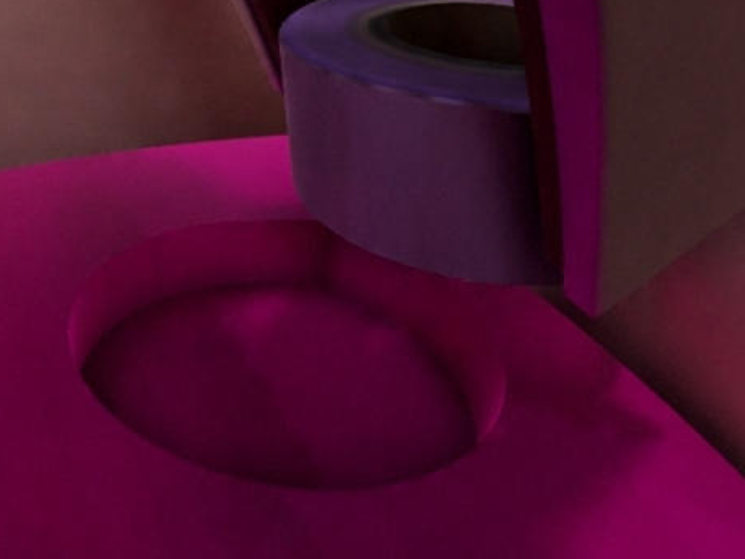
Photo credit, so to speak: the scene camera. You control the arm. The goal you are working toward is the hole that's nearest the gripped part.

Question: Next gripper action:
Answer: Tilt the gripped part's back end 10 degrees to the right and 8 degrees away from the viewer, pivoting on its bottom. Move the gripped part 17 mm to the left and 15 mm toward the viewer. Then slide it straight in.
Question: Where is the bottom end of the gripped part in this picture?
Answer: [484, 164]
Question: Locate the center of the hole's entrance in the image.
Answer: [296, 314]
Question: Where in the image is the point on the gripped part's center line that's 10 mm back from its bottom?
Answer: [490, 85]
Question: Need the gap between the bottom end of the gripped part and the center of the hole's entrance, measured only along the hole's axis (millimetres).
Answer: 17 mm
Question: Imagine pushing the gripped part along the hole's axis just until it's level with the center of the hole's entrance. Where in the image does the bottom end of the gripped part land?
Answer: [448, 288]
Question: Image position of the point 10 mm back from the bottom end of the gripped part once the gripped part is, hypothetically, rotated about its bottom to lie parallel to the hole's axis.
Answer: [505, 84]
